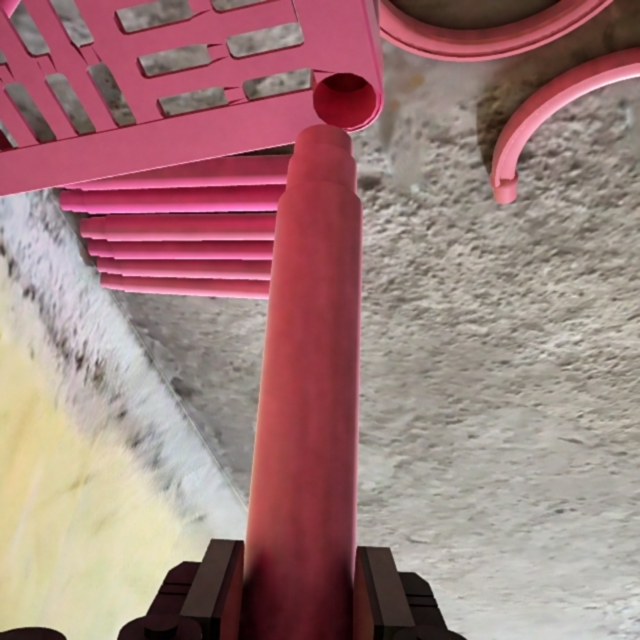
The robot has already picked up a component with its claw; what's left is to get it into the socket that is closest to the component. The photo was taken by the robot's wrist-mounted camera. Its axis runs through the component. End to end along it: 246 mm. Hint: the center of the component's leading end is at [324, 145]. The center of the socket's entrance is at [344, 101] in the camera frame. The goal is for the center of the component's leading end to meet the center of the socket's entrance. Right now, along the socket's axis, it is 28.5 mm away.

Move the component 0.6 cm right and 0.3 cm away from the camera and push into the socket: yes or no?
No. Tilt the component's tail end 10° toward the camera, pivoting on its leading end. Then make that move, and push it straight in.
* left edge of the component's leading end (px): [294, 144]
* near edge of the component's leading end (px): [324, 124]
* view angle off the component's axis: 47°
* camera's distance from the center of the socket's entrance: 24.8 cm
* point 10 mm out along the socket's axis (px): [343, 118]
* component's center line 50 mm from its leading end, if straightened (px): [316, 263]
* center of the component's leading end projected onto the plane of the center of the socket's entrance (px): [327, 92]
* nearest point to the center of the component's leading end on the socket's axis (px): [342, 154]
